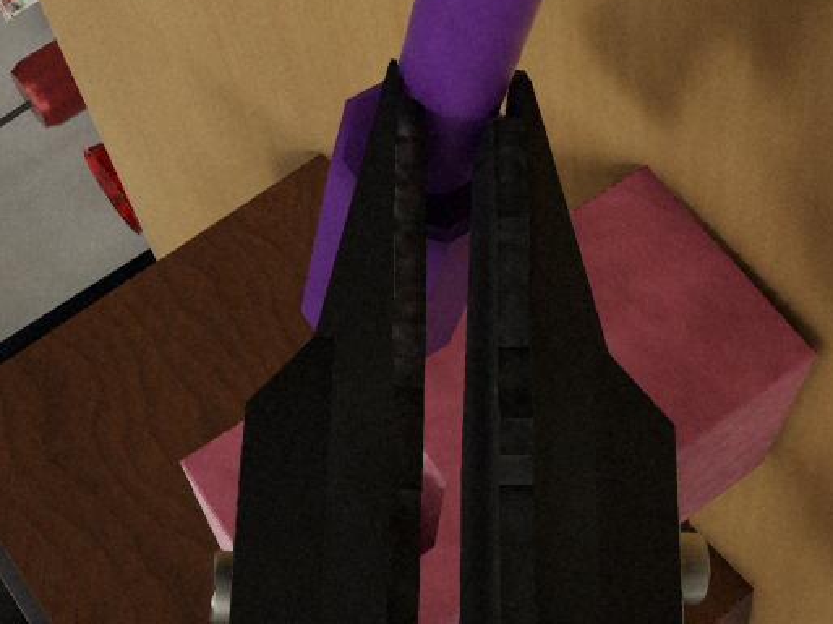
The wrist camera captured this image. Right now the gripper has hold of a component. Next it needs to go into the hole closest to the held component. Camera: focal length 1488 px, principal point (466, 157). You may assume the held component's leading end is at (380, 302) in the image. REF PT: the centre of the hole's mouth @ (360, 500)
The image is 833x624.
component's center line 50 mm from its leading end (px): (445, 98)
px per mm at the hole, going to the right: 7.5
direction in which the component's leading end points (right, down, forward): [-0.17, 0.46, 0.87]
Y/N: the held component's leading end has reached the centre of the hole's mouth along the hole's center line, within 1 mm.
no
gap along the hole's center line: 31.2 mm
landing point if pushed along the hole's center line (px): (390, 400)
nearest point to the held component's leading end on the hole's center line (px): (344, 413)
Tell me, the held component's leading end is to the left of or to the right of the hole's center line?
right
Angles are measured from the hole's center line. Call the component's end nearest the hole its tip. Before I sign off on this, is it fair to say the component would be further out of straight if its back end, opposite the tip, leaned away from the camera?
No
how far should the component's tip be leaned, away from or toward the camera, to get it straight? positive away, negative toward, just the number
-5°
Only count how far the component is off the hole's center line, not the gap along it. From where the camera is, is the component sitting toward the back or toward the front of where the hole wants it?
back
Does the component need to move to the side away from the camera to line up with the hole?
No
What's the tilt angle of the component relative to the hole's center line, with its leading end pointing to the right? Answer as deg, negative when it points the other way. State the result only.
-9
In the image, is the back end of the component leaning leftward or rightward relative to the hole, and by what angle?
Rightward, 9°
